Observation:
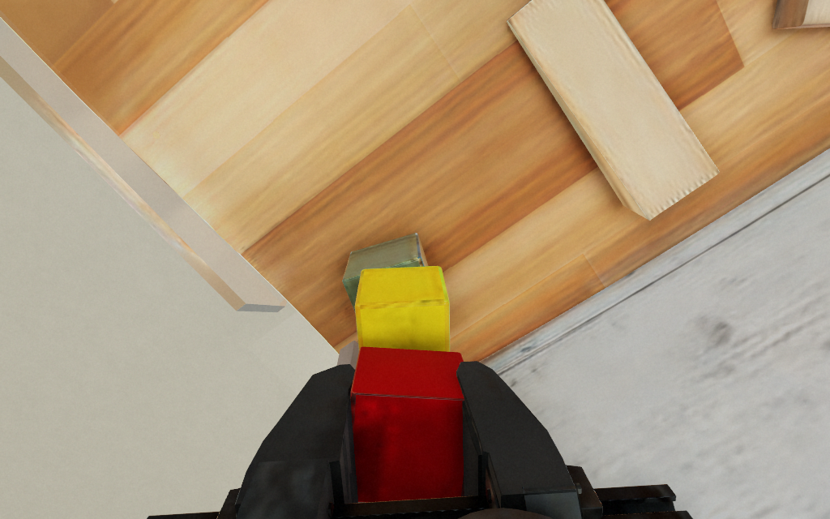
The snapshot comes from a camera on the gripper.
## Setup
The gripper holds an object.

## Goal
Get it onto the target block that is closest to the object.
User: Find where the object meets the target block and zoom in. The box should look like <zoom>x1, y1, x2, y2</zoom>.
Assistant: <zoom>260, 219, 560, 519</zoom>
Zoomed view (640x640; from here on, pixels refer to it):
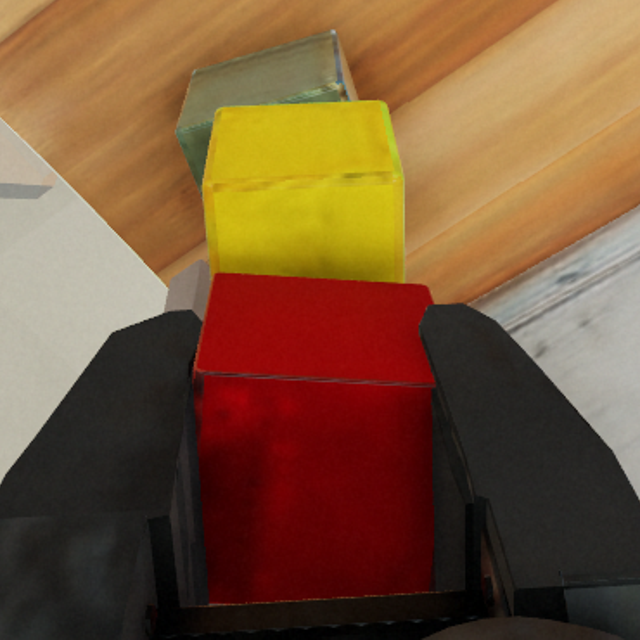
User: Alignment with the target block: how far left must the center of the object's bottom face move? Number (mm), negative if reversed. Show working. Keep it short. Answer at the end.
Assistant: Leading end at (313, 372), target block at (307, 268)
Gap along the axis ≈ 11.9 mm
Pushed straight on, it lands at (312, 321)
Its miss has a component of 3.7 px right
Scale that way ≈ 6.77 px/mm
Offset = 3.7 / 6.77 = 0.5 mm
So: 0.5
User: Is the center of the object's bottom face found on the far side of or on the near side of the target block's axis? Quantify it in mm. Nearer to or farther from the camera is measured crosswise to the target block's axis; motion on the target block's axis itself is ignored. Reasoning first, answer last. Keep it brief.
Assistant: Leading end at (313, 372), target block at (307, 268)
Gap along the axis ≈ 11.9 mm
Pushed straight on, it lands at (312, 321)
Its miss has a component of 53.1 px to the far side
Scale that way ≈ 5.75 px/mm
Offset = 53.1 / 5.75 = 9.2 mm
So: far side, 9.2 mm
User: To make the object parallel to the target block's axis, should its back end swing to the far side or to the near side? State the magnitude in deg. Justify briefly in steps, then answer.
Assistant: If it were straight, the object would be seen about 38° from end-on
It's seen about 27° from end-on
Its back end leans 38 - 27 = 11° to the near side, so its leading end points to the far side
So: far side, 11 deg
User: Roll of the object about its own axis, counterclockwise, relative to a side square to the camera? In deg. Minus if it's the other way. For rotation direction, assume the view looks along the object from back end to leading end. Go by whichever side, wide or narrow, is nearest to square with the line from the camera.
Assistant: -6
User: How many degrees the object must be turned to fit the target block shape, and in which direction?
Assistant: 7° counterclockwise
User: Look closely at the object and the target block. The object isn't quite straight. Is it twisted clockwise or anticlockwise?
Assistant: clockwise
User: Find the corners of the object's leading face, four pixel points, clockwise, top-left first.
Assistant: (212, 270), (429, 283), (410, 469), (202, 458)
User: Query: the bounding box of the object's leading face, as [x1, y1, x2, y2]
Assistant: [202, 270, 429, 469]
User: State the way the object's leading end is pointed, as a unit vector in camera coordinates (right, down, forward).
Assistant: [-0.03, -0.19, 0.98]
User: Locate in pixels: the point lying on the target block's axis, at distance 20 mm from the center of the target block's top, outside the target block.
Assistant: (309, 353)
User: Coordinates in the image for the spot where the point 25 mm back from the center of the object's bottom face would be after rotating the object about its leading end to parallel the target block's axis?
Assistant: (317, 511)
